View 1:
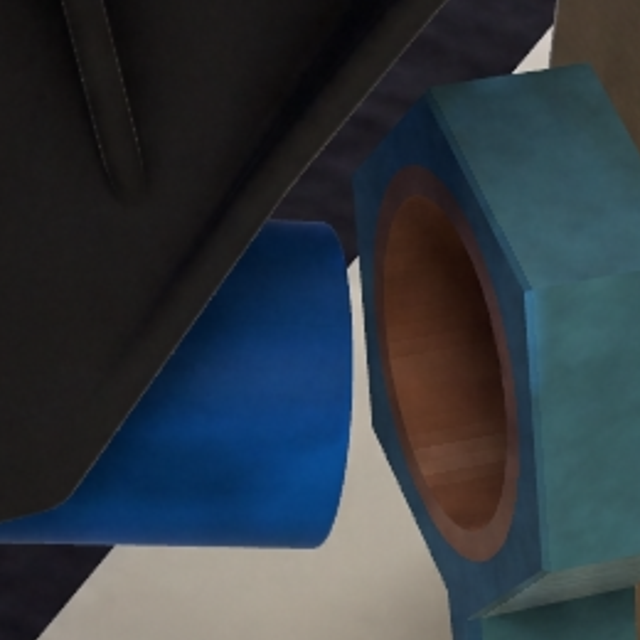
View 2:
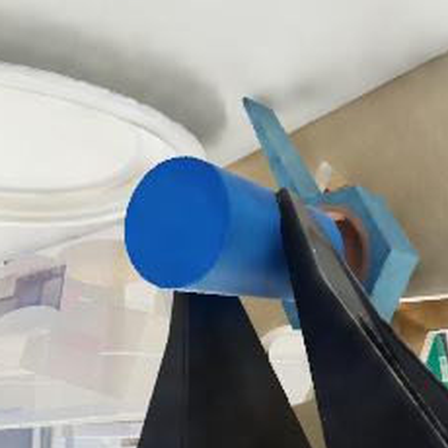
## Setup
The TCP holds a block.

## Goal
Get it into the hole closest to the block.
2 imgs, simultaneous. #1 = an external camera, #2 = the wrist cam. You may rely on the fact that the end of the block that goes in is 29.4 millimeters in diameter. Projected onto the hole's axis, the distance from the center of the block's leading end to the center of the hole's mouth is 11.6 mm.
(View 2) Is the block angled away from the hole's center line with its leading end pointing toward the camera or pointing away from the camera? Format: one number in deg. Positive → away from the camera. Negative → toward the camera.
+13.4
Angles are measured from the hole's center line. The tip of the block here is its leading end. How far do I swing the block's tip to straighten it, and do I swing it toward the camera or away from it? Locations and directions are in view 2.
13.4°, toward the camera
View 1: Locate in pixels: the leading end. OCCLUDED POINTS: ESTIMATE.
(323, 385)
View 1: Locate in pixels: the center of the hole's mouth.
(443, 364)
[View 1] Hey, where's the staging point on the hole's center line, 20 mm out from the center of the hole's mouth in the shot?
(234, 402)
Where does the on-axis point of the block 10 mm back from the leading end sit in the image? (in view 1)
(213, 382)
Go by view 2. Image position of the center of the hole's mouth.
(322, 259)
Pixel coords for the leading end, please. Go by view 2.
(299, 253)
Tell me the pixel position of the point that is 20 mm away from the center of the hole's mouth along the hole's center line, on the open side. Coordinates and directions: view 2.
(281, 249)
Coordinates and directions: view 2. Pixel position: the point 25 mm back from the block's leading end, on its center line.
(257, 242)
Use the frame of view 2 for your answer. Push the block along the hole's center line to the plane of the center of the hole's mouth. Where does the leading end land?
(323, 259)
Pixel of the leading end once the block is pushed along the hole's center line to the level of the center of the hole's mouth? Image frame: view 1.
(443, 363)
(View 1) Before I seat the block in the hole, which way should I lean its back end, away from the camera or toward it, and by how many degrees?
Toward the camera, by 5.9 degrees.
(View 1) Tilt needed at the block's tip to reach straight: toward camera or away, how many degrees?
Away, 5.9°
